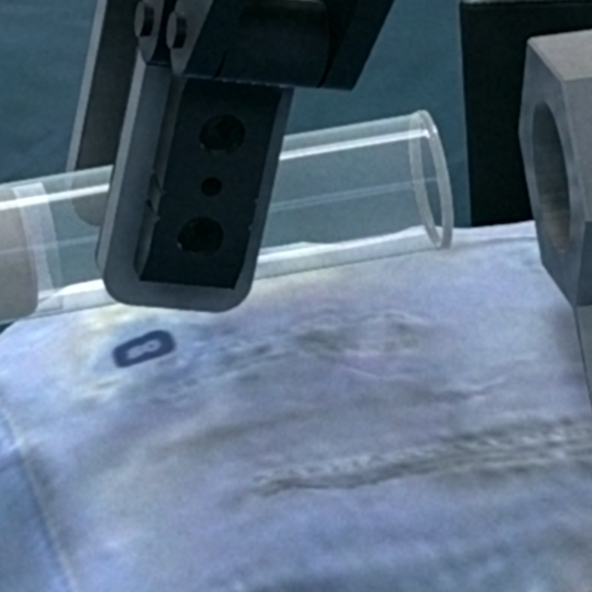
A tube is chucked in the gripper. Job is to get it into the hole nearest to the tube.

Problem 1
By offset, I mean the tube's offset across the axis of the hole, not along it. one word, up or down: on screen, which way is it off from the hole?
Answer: up

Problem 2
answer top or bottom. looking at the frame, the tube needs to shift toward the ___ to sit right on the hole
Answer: bottom

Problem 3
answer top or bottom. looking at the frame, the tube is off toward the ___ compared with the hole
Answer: top

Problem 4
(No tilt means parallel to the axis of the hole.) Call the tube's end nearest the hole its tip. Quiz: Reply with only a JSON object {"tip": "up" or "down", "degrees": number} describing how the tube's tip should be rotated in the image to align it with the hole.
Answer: {"tip": "down", "degrees": 2}

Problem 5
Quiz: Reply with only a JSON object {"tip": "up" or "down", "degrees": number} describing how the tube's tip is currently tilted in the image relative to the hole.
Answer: {"tip": "up", "degrees": 2}
